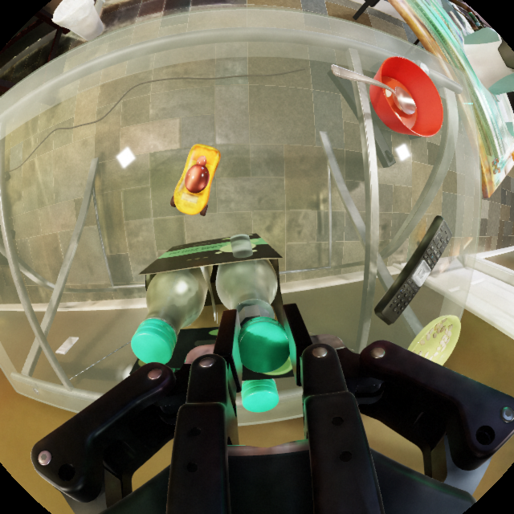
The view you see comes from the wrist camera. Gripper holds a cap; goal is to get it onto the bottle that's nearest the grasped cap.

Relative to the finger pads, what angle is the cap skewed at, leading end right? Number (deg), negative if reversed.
-2

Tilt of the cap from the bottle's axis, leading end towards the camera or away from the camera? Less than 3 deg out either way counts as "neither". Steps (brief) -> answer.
Leading end at (262, 339)
10 mm back along its center line: (263, 345)
If it were straight, that would be at (265, 351)
The difference has a component of 5.7 px towards the camera
At about 1.57 px/mm, that's 5.7 / 1.57 = 3.6 mm
Its back end leans asin(3.6 / 10) = 21° that way, so its leading end points away from the camera
So: away

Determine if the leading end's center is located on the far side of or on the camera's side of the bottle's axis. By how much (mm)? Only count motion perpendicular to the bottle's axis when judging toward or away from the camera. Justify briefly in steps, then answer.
Leading end at (262, 339), bottle at (255, 331)
Gap along the axis ≈ 6.0 mm
Pushed straight on, it lands at (261, 333)
Its miss has a component of 3.5 px away from the camera
Scale that way ≈ 1.5 px/mm
Offset = 3.5 / 1.5 = 2.3 mm
So: far side, 2.3 mm

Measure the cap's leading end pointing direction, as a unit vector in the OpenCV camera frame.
[-0.01, 0.09, 1.00]

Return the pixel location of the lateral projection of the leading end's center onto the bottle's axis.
(256, 337)
